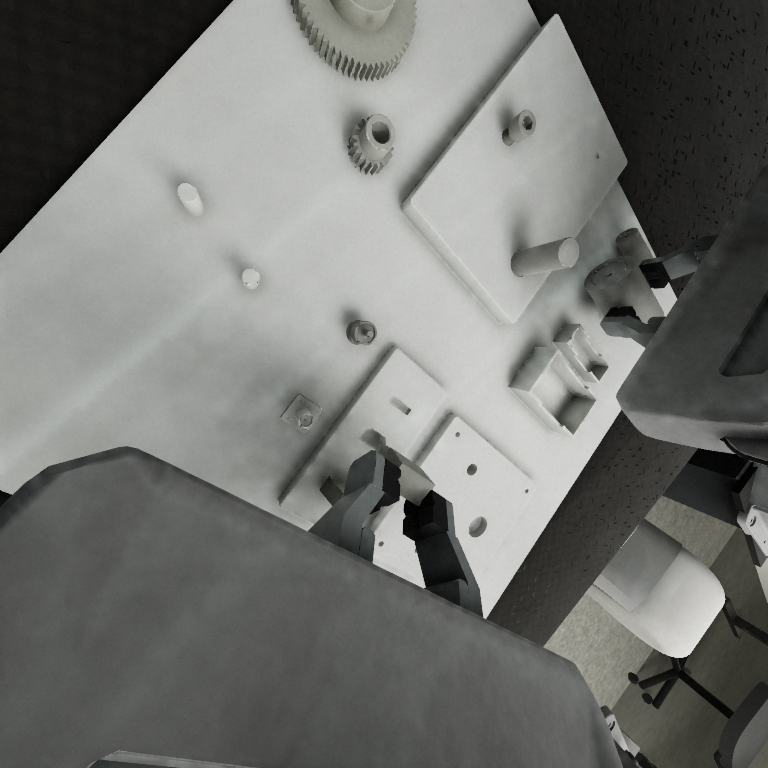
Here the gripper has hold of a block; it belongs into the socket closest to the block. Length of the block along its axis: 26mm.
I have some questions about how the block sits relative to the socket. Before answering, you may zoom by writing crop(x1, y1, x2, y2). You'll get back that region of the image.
crop(300, 390, 420, 510)
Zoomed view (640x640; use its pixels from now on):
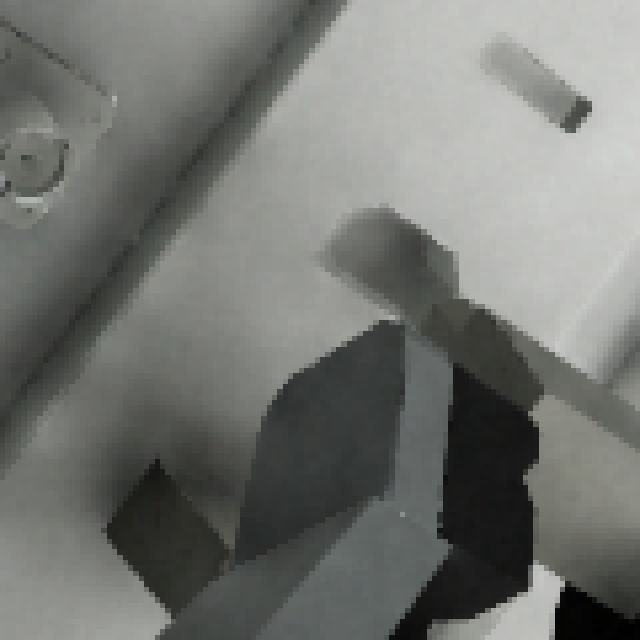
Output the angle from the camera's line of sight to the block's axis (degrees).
34
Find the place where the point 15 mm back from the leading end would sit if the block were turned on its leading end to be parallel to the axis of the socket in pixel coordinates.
(553, 426)
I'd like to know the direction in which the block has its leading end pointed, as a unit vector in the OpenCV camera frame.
[-0.31, -0.25, 0.92]
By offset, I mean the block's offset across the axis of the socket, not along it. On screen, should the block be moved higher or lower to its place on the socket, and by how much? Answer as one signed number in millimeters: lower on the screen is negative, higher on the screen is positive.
-3.8 mm
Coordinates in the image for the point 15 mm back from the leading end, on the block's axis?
(541, 439)
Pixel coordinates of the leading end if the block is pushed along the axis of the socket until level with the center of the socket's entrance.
(359, 238)
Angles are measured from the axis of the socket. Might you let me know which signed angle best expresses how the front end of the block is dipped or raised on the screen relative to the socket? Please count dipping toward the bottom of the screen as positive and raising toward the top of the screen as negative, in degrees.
-4°
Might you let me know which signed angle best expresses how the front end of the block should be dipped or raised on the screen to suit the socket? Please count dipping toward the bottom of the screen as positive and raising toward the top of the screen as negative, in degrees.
+4°
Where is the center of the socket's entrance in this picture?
(396, 264)
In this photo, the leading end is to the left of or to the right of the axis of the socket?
left
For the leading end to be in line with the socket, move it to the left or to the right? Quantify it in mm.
4.4 mm right
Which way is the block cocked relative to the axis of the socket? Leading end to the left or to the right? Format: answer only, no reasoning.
right
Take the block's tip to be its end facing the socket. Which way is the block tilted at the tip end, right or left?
Right
